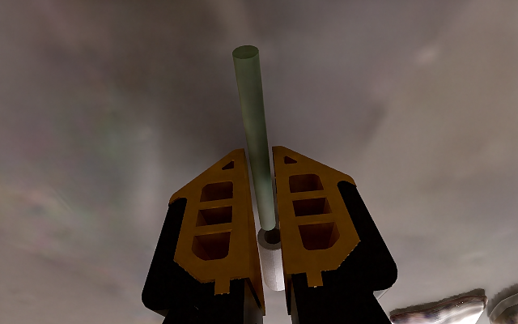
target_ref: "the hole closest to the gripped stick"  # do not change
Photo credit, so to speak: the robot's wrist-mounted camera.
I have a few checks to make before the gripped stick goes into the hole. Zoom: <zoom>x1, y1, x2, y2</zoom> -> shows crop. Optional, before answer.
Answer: <zoom>220, 170, 320, 270</zoom>
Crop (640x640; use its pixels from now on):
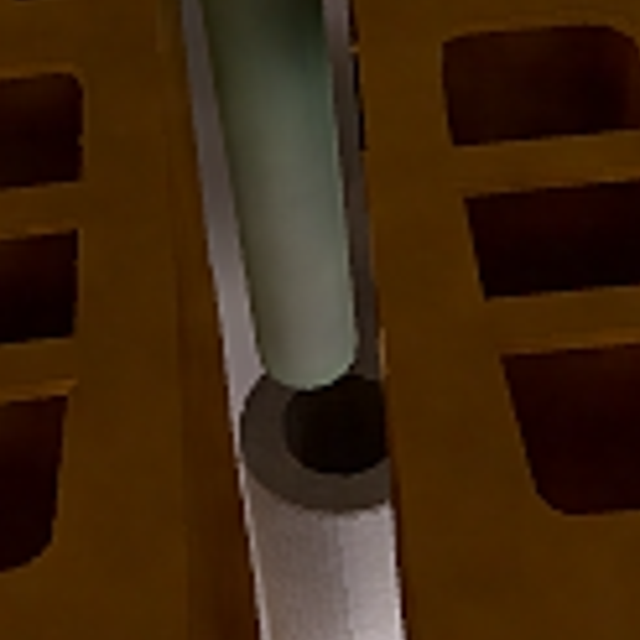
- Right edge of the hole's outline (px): (403, 416)
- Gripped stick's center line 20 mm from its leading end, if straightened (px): (285, 177)
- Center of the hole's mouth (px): (341, 423)
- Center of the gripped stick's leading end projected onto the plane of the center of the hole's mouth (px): (319, 443)
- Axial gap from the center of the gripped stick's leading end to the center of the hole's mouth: 13 mm
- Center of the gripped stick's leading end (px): (306, 344)

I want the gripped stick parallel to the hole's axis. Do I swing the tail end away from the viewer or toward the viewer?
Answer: Away

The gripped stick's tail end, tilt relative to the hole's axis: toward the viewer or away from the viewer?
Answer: Toward

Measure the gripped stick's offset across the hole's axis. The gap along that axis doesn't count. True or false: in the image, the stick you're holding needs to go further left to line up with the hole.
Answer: False

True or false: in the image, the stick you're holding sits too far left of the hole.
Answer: True
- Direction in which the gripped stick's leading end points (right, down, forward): [0.09, 0.67, 0.74]
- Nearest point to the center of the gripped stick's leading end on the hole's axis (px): (330, 324)
